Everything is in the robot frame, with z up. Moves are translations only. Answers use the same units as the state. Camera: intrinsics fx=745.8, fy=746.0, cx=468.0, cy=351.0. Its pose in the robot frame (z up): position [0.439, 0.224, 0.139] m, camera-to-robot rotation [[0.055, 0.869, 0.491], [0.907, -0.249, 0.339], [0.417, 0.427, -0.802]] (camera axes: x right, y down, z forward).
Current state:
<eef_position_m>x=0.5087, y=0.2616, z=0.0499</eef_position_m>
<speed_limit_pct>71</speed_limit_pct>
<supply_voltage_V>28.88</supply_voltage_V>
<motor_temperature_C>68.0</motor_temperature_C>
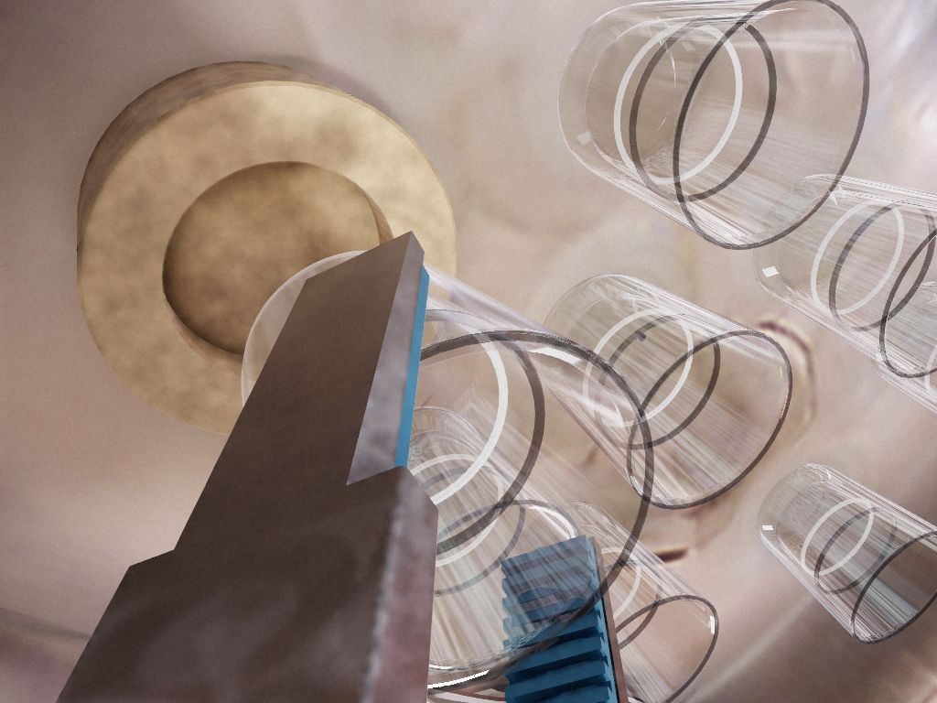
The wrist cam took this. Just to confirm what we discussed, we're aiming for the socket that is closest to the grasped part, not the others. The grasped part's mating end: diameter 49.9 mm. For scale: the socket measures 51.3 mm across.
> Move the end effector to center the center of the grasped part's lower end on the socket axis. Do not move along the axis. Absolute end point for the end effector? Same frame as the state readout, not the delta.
x=0.4979, y=0.2539, z=0.0499

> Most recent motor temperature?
68.0 C
